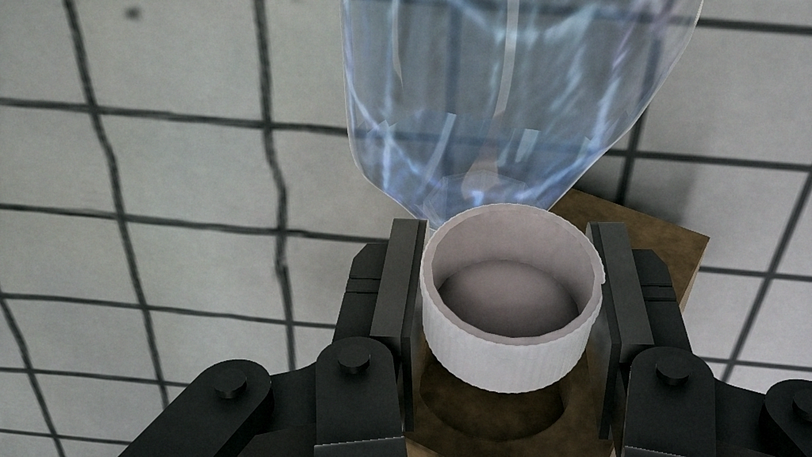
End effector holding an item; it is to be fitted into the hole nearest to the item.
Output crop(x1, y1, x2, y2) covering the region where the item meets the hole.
crop(300, 107, 650, 457)
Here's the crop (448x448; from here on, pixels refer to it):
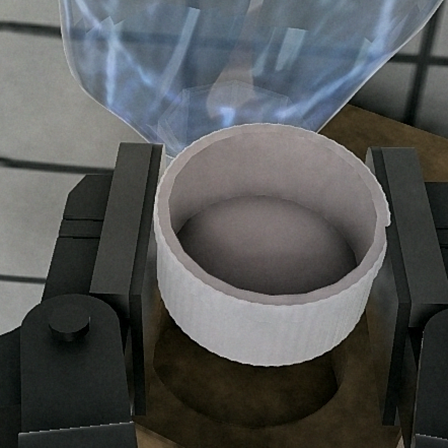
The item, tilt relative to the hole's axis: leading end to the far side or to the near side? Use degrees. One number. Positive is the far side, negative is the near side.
8.2
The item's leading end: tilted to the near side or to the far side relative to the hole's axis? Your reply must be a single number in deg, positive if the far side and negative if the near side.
8.2
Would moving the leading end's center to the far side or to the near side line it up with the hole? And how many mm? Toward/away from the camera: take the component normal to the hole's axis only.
1.9 mm to the far side
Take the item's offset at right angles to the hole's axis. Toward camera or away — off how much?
1.9 mm toward the camera.
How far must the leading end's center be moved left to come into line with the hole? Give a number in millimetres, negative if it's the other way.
0.6
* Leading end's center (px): (261, 278)
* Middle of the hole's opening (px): (247, 342)
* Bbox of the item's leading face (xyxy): [156, 196, 366, 370]
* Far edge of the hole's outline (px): (258, 270)
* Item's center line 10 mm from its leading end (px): (267, 237)
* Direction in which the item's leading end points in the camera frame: [0.00, 0.66, 0.75]
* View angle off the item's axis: 35.3°
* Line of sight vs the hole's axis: 40.0°
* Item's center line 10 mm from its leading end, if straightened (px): (269, 229)
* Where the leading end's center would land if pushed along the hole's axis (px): (249, 352)
